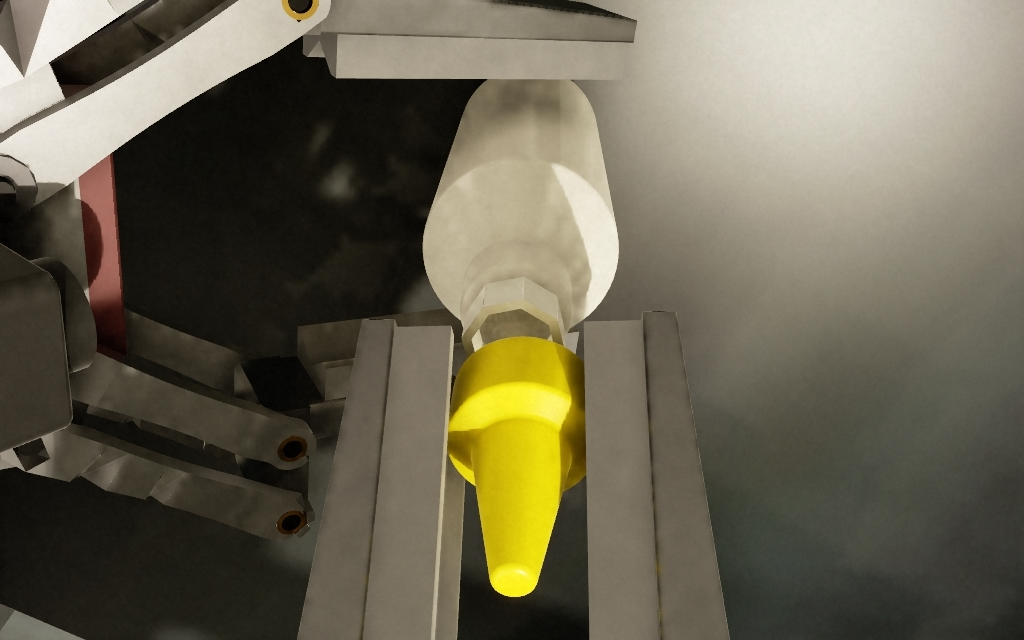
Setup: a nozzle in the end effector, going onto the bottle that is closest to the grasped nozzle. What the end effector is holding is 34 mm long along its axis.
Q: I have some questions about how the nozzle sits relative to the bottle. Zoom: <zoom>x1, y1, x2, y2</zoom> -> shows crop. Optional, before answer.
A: <zoom>290, 210, 710, 630</zoom>
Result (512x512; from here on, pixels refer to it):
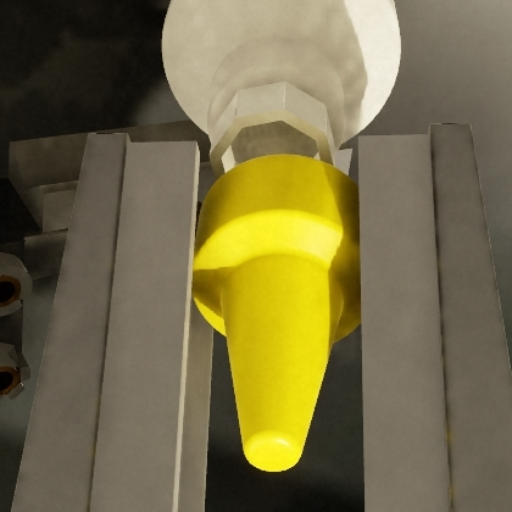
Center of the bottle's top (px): (272, 166)
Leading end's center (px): (286, 222)
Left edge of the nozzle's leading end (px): (199, 217)
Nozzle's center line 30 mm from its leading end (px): (274, 422)
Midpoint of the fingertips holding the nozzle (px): (283, 192)
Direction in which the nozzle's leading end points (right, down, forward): [0.05, -0.55, 0.83]
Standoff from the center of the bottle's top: 9 mm
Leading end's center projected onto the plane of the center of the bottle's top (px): (288, 183)
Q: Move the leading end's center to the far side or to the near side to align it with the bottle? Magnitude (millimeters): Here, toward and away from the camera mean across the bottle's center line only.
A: Near side, 2 mm
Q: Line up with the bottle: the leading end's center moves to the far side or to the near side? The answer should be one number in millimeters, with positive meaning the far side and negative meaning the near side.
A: -2
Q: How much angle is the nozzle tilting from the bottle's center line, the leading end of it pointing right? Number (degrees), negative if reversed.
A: 1
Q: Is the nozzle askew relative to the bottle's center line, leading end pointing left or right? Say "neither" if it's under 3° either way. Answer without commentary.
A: neither
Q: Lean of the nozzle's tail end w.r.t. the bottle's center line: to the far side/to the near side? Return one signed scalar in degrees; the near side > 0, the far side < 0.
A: -7
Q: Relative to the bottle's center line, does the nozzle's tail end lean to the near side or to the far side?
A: Far side
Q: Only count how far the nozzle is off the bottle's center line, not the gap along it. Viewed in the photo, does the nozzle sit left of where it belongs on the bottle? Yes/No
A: No
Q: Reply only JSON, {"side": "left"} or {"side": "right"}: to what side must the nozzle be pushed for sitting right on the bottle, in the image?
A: {"side": "left"}
